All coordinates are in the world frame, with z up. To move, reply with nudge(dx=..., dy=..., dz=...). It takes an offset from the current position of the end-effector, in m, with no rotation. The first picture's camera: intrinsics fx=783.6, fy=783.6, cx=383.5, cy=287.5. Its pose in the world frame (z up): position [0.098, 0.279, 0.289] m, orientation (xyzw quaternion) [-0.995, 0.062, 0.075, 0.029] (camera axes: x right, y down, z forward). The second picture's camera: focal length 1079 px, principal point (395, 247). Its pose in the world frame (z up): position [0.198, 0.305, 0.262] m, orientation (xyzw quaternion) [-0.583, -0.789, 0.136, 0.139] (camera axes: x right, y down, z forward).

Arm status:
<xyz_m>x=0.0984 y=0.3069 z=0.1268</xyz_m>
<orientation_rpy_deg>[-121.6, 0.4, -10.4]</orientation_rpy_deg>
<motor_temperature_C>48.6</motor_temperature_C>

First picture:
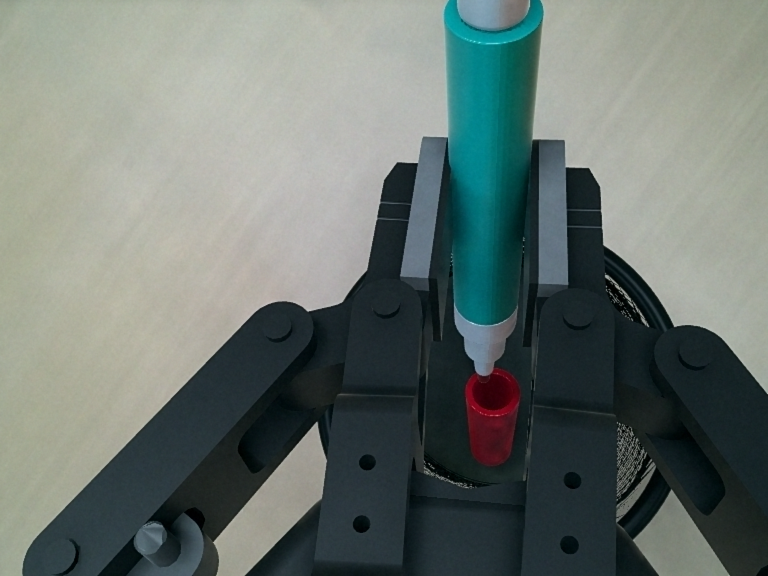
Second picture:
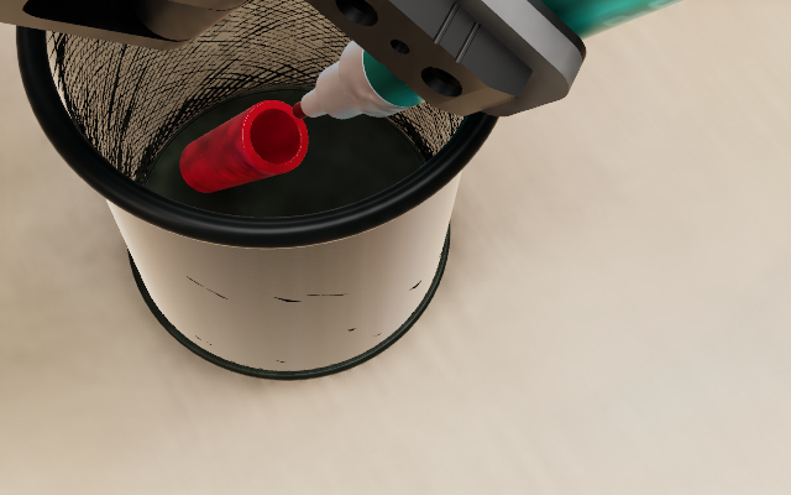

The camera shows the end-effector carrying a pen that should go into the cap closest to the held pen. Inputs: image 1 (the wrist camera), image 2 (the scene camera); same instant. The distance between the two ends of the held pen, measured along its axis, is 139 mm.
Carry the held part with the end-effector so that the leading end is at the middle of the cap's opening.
nudge(dx=0.0019, dy=-0.0047, dz=-0.0105)
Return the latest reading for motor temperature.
48.6 C
